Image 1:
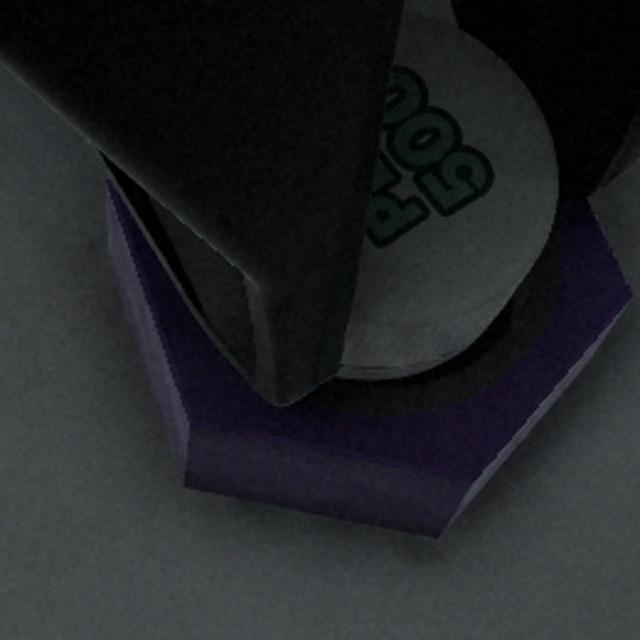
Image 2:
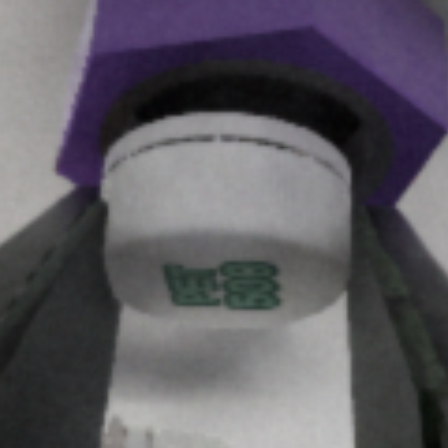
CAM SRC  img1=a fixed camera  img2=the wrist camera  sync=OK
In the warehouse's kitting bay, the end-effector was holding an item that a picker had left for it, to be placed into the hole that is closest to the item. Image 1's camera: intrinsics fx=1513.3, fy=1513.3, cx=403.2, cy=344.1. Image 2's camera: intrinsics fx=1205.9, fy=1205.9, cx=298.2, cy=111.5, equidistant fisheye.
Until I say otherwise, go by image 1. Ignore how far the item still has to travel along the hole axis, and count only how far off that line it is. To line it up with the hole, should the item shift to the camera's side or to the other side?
the other side
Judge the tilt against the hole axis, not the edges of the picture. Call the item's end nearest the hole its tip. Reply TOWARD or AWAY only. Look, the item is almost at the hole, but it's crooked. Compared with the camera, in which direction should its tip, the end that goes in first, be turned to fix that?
TOWARD
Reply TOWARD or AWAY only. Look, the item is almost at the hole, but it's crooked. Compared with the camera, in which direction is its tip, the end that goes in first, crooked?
AWAY
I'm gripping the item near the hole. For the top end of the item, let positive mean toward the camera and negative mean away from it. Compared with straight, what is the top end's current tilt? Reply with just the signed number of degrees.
4
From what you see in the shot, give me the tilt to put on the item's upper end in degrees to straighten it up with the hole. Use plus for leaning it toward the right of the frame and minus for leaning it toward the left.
-5°
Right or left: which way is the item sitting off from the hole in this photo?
left
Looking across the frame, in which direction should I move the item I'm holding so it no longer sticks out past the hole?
To the right.
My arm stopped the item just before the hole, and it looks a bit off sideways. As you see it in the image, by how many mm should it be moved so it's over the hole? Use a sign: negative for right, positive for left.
-2 mm
